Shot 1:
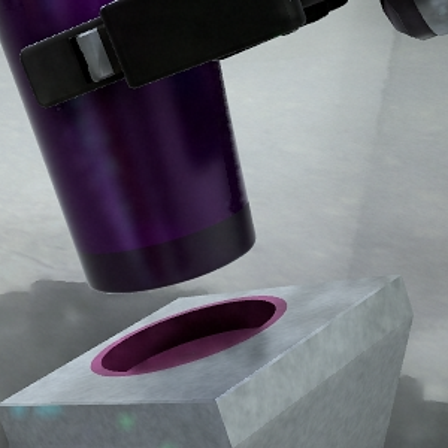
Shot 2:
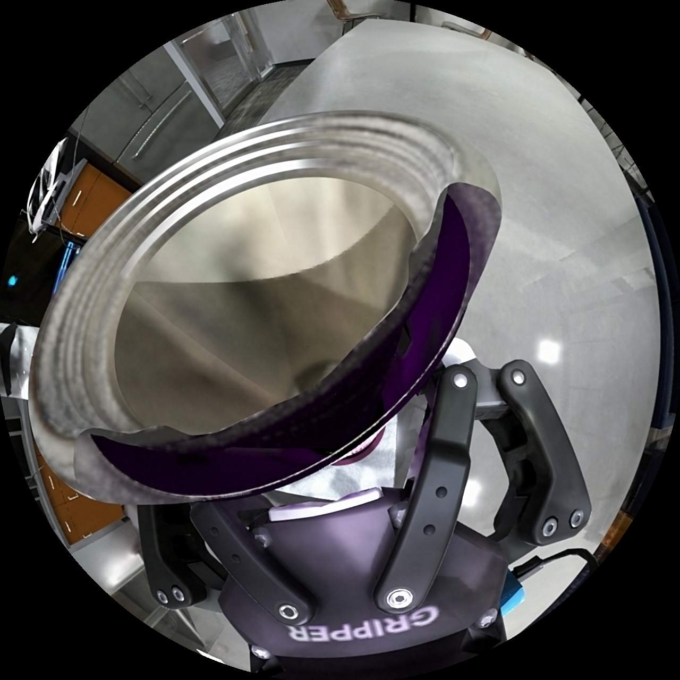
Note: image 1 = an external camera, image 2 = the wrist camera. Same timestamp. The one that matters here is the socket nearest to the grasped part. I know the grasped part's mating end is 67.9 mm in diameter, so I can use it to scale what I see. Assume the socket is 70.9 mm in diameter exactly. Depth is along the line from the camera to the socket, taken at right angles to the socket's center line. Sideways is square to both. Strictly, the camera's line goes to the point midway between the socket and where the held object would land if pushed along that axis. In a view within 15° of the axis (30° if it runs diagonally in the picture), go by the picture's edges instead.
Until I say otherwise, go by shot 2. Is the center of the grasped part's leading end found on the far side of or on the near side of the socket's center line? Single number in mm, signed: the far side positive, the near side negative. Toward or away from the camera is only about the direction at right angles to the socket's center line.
-2.9
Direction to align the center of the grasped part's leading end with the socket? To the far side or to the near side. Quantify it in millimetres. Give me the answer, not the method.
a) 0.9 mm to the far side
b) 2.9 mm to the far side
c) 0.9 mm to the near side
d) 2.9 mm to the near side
b
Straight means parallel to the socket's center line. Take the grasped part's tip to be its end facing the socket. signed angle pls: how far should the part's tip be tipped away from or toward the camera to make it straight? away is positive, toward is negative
-4°
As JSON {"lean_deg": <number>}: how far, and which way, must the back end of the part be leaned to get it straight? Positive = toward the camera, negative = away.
{"lean_deg": -4}
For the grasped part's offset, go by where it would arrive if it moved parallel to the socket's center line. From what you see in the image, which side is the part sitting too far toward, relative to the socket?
The right
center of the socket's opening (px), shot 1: [187, 334]
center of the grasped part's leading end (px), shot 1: [172, 263]
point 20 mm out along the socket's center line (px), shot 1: [171, 286]
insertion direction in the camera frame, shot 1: [0.33, 0.93, 0.16]
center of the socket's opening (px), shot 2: [337, 417]
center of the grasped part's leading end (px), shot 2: [336, 410]
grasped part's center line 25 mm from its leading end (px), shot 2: [329, 401]
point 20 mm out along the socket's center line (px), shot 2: [333, 411]
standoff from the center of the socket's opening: 28.4 mm
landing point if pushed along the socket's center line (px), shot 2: [340, 419]
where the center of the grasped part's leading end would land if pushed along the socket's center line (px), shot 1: [195, 331]
